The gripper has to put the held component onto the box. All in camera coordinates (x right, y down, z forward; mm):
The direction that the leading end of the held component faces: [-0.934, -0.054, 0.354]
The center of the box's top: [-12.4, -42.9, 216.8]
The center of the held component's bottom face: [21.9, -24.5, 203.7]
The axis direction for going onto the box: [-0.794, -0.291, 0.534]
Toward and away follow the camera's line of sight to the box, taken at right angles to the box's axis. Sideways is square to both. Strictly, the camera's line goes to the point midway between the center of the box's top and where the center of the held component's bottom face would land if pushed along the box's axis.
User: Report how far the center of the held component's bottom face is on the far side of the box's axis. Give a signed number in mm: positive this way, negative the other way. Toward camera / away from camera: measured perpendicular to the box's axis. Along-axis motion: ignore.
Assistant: 8
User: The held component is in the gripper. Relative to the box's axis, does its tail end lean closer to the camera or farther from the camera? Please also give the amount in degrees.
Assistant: farther, 13 deg
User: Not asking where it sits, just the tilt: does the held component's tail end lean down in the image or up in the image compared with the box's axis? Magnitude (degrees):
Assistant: up, 13 deg
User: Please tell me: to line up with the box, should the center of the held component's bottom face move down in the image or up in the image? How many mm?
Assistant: up, 7 mm
